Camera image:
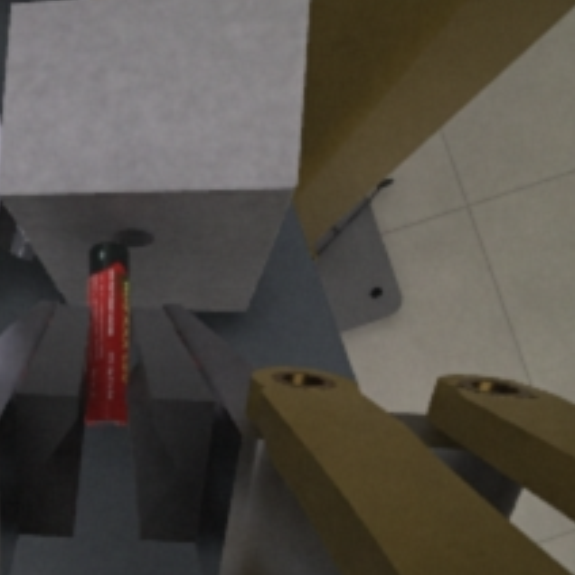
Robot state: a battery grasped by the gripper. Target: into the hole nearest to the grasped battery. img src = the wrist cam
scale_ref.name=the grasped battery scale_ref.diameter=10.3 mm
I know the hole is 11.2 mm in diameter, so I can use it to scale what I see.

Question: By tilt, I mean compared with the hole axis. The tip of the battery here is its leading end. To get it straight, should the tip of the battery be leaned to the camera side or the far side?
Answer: Lean it 5° to the camera side.
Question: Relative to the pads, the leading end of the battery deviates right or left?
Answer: left
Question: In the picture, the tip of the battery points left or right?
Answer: left
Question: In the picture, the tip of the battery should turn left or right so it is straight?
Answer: right
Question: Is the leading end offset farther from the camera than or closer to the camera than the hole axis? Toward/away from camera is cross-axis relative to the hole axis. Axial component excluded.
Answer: closer
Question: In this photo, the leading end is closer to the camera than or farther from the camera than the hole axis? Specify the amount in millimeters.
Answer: 7.7 mm closer
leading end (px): [108, 247]
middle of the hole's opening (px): [132, 238]
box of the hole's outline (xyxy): [111, 228, 154, 247]
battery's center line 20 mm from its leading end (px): [107, 325]
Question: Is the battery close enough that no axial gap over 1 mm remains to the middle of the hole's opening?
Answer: no
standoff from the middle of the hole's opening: 5.8 mm
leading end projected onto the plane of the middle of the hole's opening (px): [110, 224]
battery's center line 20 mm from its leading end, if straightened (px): [102, 327]
